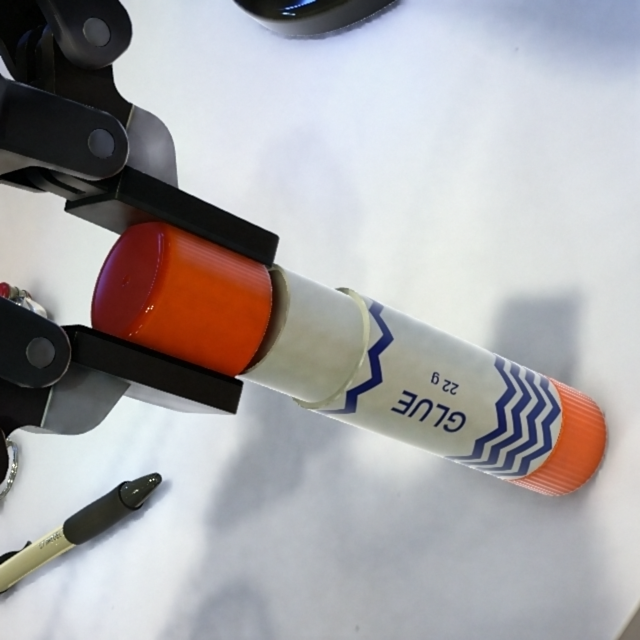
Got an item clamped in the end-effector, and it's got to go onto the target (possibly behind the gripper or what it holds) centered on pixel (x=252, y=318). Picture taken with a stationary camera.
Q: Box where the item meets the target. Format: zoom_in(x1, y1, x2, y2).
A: zoom_in(60, 160, 340, 440)
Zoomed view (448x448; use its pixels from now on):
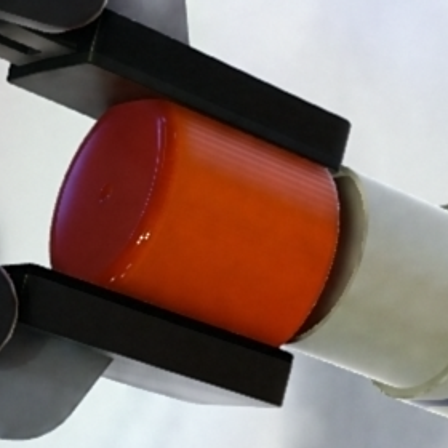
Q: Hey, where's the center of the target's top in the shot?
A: (307, 253)
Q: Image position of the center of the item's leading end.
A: (272, 259)
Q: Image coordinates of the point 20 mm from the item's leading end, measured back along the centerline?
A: (137, 205)
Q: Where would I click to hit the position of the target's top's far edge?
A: (261, 235)
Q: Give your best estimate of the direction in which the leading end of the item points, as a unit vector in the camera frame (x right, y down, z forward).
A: [0.75, 0.32, 0.58]
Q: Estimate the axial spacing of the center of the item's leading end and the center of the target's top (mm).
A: 2.1 mm
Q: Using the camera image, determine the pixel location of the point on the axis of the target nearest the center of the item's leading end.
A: (294, 247)
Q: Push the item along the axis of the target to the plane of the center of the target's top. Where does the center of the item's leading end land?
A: (285, 264)
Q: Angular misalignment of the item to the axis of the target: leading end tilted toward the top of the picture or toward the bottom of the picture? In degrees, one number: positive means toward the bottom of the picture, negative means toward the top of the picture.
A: 0
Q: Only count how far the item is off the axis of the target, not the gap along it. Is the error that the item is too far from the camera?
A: Yes
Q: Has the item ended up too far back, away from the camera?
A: Yes
